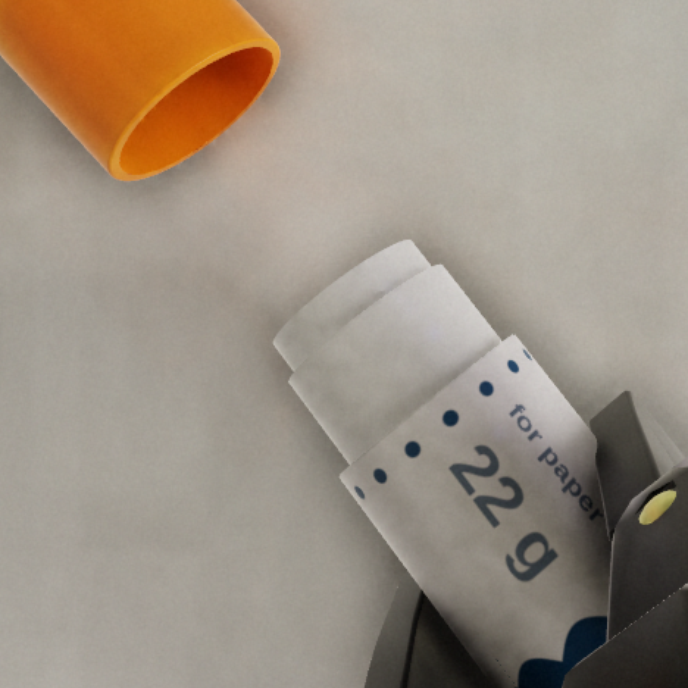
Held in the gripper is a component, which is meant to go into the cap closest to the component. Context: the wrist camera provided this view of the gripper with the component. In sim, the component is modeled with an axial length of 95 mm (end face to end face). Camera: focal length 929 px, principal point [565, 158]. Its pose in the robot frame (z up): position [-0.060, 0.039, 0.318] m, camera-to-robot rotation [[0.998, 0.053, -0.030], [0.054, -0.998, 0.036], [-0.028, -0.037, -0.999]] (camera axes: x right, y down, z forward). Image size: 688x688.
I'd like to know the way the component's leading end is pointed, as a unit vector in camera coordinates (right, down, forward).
[-0.63, -0.77, 0.13]

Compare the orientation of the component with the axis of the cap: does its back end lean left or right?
Left

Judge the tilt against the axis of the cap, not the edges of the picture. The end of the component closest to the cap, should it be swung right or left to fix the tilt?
It should be swung left.

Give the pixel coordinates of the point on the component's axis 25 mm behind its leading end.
[464, 449]

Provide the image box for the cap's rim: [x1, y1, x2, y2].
[119, 47, 273, 175]

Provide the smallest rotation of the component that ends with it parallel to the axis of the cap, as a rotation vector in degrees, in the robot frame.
[3, 4, 4]

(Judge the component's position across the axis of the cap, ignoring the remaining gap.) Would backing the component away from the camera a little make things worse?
No

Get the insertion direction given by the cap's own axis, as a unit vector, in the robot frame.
[-0.73, 0.68, 0.00]

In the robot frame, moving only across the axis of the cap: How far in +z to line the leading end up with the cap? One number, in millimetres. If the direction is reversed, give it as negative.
-4

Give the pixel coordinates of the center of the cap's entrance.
[200, 111]

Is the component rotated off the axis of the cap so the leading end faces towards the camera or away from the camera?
Away

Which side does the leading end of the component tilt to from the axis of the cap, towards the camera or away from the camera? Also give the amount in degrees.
4° away

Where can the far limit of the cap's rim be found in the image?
[219, 133]

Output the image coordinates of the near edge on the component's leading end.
[334, 281]

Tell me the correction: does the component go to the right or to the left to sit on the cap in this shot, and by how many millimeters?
To the right, 2 millimeters

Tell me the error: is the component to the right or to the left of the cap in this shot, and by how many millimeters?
To the left, 2 millimeters

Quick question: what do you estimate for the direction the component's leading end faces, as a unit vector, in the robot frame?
[-0.67, 0.74, -0.08]

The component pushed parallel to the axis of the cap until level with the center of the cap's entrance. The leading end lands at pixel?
[179, 115]
